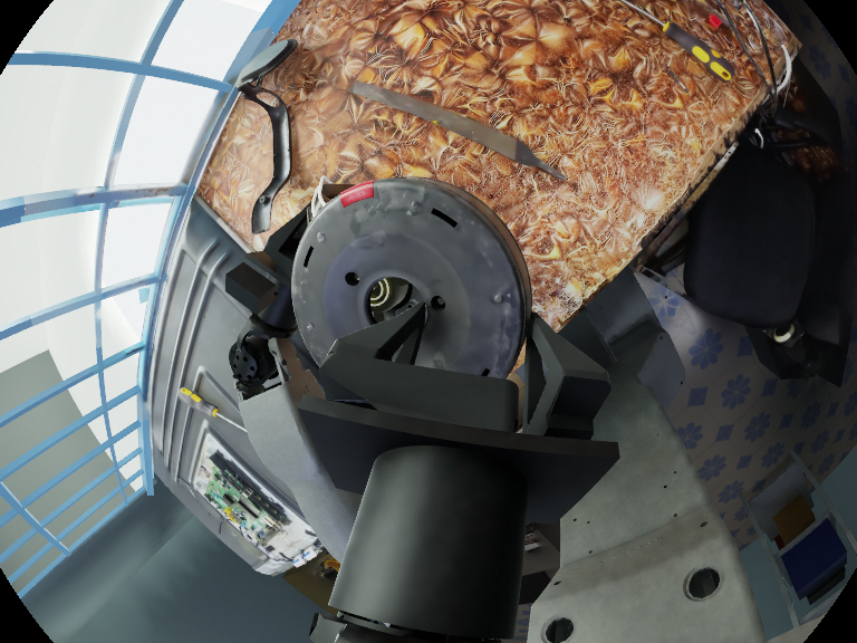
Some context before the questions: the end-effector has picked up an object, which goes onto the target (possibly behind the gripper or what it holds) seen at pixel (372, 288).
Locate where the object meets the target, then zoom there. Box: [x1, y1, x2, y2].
[230, 140, 540, 450]
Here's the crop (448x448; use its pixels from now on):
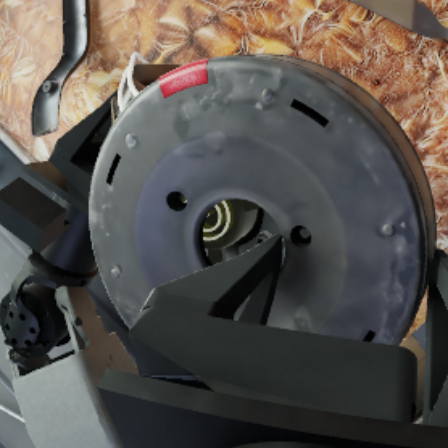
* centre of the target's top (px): (205,215)
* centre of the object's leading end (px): (259,230)
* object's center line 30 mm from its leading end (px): (230,252)
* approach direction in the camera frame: [0.27, -0.31, 0.91]
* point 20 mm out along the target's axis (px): (187,224)
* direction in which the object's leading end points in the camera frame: [0.33, -0.34, 0.88]
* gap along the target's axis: 10 mm
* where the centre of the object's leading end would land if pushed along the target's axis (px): (266,225)
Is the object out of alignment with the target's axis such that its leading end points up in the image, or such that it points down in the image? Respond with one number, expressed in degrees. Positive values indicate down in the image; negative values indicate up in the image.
-2
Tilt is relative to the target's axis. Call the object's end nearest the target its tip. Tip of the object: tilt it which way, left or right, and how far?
4° to the left
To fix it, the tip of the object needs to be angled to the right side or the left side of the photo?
It needs to be angled to the left side.
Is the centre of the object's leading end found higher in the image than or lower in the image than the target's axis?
lower
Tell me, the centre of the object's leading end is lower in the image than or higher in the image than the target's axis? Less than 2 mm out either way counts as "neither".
lower
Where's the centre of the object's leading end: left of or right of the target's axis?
right
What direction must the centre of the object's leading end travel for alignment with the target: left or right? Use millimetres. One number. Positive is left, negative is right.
31
